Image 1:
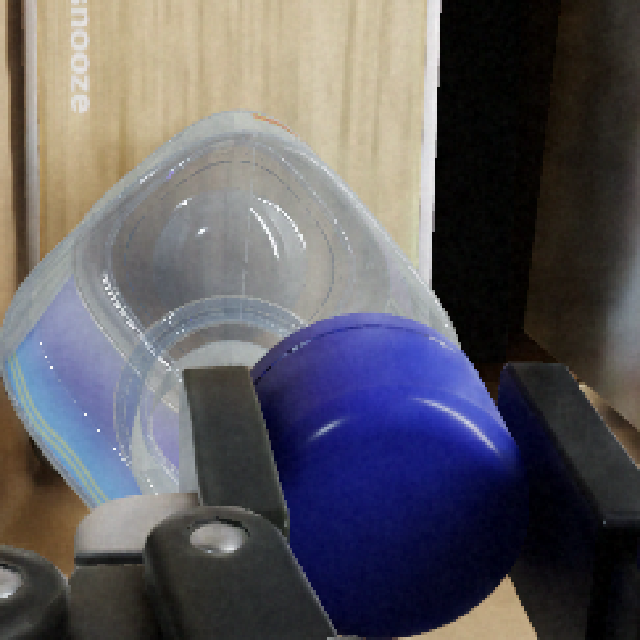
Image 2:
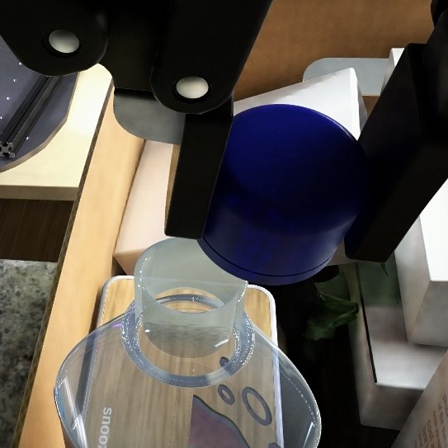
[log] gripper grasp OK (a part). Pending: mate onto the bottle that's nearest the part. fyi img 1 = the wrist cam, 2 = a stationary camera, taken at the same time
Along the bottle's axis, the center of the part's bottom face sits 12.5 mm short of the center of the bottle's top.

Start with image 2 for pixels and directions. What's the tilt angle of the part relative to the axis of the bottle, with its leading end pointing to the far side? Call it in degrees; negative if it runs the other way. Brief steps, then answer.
If it were straight, the part would be seen about 47° from end-on
It's seen about 35° from end-on
Its back end leans 47 - 35 = 12° to the near side, so its leading end points to the far side
So: 12

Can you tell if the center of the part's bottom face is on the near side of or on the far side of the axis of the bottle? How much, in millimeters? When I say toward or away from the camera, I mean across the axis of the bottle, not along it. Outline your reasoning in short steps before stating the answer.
Image 2: leading end at (263, 222), bottle at (190, 274)
Image 1: leading end at (357, 433), bottle at (231, 450)
Let g be the gap along the axis, d the offset away from image 2's camera, and s the offset to the right in image 2
s ≈ 14.0 mm
In image 2 it looks 12.4 mm out along the axis: 0.66 g + 0.75 d - 0.05 s = 12.4
In image 1 it looks -1.7 mm out along the axis: 0.25 g - 0.96 d + 0.1 s = -1.7
Solving: g = 12.5 mm, d = 6.5 mm
So: 6.5 mm to the far side

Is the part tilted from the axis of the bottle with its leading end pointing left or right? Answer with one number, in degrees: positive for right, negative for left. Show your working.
Leading end at (263, 222)
20 mm back along its center line: (287, 163)
If it were straight, that would be at (276, 146)
The difference has a component of 12.2 px right
At about 5.6 px/mm, that's 12.2 / 5.6 = 2.2 mm
Its back end leans asin(2.2 / 20) = 6° that way, so its leading end points left
So: -6
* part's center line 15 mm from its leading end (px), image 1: (381, 497)
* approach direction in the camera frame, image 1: [0.04, -0.20, 0.98]
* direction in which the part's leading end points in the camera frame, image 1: [-0.05, -0.41, 0.91]
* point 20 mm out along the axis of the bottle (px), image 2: (194, 209)
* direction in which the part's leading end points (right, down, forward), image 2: [0.05, 0.52, 0.85]
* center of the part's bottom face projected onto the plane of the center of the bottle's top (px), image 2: (256, 261)
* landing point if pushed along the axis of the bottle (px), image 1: (349, 409)
